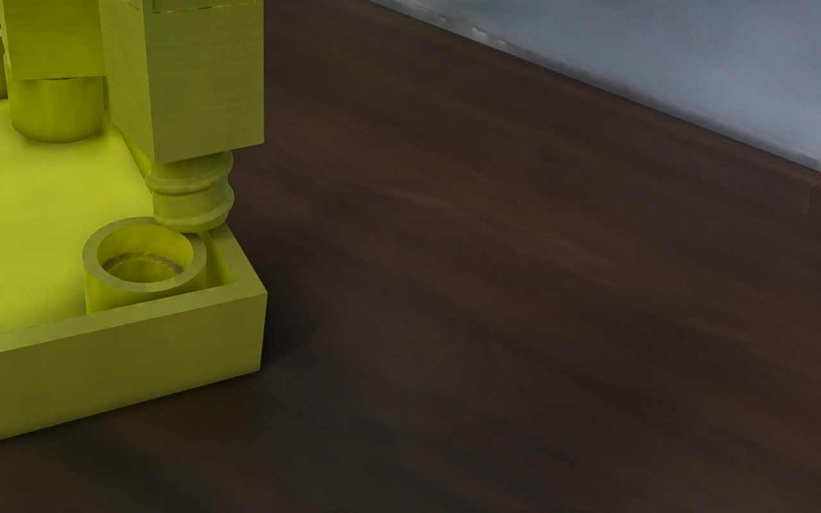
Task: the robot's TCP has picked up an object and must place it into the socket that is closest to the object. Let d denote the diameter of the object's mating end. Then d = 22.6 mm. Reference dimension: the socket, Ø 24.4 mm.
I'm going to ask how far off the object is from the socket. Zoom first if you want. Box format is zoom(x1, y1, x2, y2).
zoom(10, 0, 420, 410)
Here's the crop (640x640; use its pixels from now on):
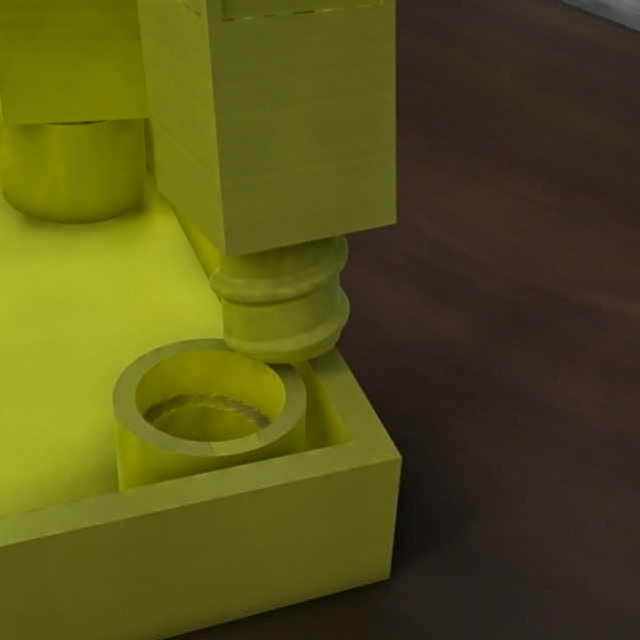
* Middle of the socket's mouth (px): (211, 394)
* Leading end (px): (282, 336)
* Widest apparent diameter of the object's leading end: 117 px
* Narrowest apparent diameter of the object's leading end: 56 px
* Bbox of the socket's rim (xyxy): [135, 350, 285, 442]
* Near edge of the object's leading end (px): (283, 365)
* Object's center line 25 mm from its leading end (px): (275, 208)
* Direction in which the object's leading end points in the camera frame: [-0.09, 0.85, 0.53]
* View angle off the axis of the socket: 50 degrees
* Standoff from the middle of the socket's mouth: 4 mm
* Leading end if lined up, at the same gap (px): (211, 376)
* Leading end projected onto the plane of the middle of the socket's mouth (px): (282, 354)
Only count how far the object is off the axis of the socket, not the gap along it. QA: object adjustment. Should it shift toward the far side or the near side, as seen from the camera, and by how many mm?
Near side, 12 mm
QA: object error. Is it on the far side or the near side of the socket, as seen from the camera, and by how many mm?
Far side, 12 mm
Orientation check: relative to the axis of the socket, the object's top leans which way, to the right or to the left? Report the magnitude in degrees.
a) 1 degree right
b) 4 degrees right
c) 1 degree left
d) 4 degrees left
d
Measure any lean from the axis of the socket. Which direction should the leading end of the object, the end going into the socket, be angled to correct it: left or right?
left
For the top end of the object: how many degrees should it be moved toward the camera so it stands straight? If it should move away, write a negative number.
+8°
